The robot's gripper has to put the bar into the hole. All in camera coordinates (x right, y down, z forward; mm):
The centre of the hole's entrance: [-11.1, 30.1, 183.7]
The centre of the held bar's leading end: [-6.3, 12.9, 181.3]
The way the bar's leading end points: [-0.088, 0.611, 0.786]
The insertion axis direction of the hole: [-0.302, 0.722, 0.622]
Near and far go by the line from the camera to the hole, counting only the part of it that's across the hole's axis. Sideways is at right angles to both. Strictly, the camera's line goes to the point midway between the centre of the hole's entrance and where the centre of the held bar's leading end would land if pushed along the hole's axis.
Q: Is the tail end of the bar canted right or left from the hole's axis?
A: Left
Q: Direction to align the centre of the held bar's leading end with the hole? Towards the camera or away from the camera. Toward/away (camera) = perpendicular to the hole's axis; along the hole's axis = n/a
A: Towards
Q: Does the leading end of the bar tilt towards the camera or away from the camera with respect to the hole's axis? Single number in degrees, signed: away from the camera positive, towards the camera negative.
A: 14.3
